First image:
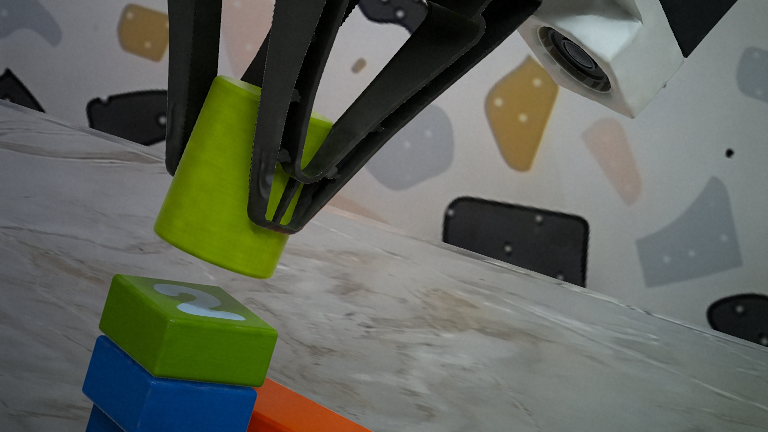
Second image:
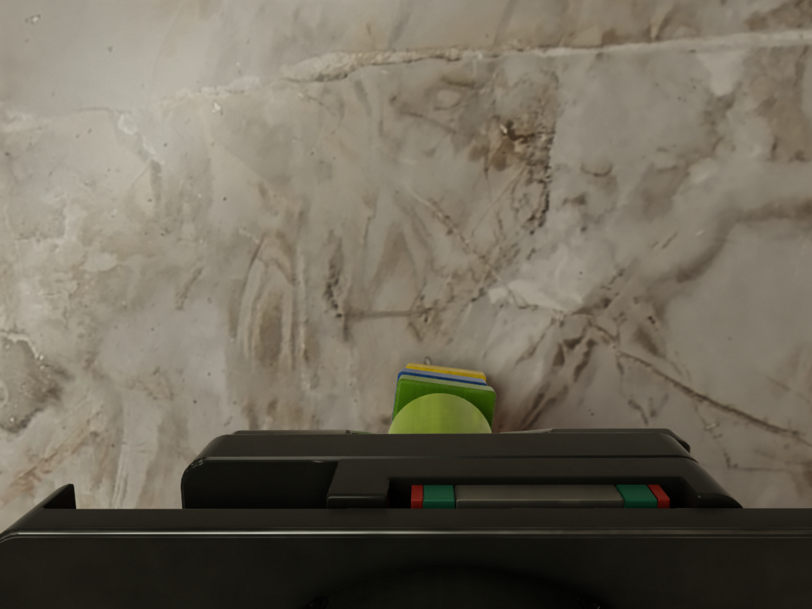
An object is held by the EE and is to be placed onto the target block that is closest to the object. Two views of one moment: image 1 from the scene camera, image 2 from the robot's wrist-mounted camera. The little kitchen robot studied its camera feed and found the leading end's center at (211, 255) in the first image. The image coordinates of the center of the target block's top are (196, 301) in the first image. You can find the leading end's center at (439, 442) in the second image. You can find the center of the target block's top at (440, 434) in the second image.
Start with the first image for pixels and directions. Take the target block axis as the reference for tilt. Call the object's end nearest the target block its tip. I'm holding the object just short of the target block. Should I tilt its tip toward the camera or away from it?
Away from the camera.
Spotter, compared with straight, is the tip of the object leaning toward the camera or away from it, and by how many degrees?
Toward the camera, 6°
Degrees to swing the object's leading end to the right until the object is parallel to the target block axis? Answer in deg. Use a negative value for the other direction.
6
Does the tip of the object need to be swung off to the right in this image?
Yes.
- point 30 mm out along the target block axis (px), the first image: (234, 173)
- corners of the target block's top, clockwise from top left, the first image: (111, 271), (220, 285), (282, 331), (170, 318)
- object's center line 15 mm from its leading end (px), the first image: (237, 192)
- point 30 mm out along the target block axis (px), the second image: (440, 457)
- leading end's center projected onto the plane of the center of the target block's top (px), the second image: (440, 435)
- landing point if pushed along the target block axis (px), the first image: (197, 301)
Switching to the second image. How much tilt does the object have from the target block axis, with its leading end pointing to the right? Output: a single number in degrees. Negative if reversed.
-1
